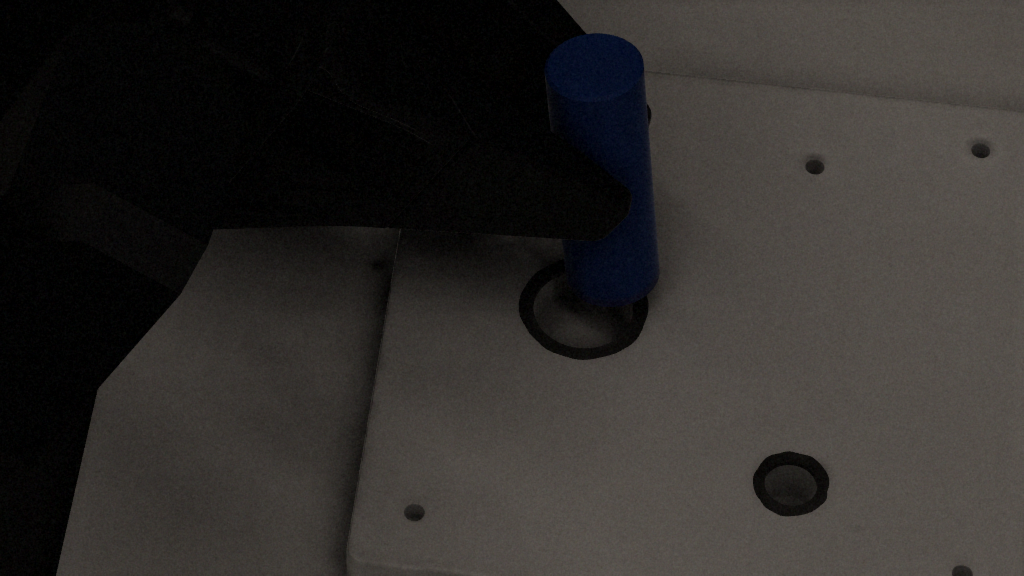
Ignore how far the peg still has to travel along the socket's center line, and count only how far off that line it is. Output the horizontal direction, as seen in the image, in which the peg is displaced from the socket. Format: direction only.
right
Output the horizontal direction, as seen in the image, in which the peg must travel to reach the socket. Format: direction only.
left
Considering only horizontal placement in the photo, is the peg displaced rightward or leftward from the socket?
It's displaced rightward.
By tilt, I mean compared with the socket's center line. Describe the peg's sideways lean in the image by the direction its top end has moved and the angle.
Left, 7°
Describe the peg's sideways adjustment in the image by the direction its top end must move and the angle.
Right, 7°
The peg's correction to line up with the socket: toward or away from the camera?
Toward
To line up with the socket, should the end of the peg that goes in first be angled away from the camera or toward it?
away
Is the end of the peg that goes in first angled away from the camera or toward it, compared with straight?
toward
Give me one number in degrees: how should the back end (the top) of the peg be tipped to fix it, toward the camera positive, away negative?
+5°
